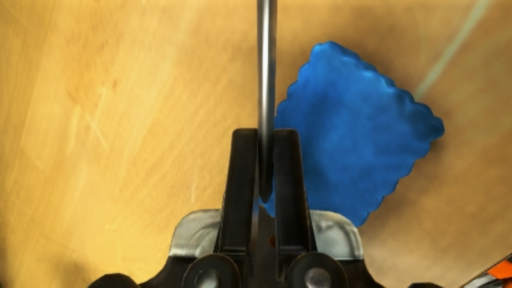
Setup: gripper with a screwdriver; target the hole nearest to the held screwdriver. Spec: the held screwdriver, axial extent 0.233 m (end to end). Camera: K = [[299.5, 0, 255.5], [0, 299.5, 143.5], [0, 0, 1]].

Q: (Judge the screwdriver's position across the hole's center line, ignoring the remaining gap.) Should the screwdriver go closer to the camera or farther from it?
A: Farther
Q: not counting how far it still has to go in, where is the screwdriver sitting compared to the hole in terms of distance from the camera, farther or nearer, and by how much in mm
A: nearer, 4 mm
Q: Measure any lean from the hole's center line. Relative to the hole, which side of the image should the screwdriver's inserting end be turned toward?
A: Left
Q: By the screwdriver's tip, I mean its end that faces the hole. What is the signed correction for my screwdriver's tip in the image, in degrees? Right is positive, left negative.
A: -2°
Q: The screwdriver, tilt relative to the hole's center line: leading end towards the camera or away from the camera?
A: Towards
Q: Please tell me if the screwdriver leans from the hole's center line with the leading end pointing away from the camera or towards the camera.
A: Towards
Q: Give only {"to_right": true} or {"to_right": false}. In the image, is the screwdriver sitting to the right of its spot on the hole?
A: {"to_right": false}
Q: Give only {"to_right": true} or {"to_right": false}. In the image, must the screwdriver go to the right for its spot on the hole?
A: {"to_right": true}
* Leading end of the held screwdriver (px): (265, 202)
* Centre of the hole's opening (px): (277, 241)
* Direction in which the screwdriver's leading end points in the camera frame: [0.03, 0.85, 0.53]
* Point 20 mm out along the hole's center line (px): (279, 207)
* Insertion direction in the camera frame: [0.01, 0.79, 0.62]
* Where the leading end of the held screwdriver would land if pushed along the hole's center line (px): (264, 250)
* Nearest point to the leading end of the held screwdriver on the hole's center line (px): (280, 193)
